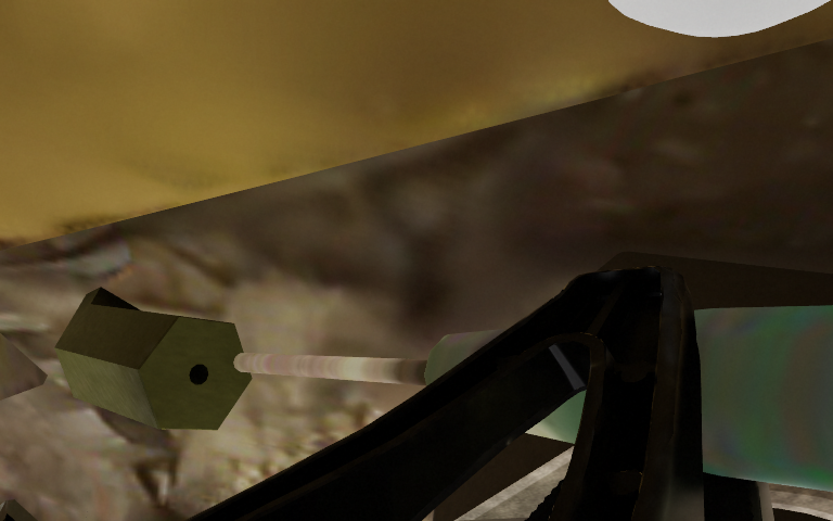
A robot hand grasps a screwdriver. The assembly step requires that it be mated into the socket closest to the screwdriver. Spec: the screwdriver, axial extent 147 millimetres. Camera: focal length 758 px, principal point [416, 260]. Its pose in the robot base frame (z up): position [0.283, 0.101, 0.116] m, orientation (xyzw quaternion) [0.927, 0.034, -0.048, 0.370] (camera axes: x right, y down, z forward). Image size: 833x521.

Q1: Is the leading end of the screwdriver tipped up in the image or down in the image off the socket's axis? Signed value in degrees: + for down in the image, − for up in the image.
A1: 4

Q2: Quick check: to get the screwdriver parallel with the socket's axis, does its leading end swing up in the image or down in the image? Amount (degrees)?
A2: 4° up
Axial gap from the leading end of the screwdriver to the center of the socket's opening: 22.3 mm
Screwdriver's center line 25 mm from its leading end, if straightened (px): [311, 376]
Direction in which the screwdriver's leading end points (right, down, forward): [-0.68, 0.07, 0.73]

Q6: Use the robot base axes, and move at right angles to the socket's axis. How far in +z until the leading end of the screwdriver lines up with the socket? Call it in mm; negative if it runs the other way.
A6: 1.9

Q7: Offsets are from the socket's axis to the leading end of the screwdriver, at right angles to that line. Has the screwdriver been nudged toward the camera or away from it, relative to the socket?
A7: Toward it

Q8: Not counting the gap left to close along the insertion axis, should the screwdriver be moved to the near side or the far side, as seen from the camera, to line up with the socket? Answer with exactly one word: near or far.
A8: far
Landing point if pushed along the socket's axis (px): [186, 351]

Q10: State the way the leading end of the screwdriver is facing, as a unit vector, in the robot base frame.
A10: [-0.71, -0.57, -0.40]
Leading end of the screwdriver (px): [238, 362]

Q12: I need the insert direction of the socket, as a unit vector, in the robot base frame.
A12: [-0.74, -0.51, -0.45]
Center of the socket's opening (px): [198, 374]

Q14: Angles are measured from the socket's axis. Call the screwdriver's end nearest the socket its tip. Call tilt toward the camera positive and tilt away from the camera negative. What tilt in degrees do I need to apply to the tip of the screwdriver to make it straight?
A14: +2°

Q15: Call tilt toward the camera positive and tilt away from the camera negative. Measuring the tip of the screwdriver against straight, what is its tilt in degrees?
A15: -2°
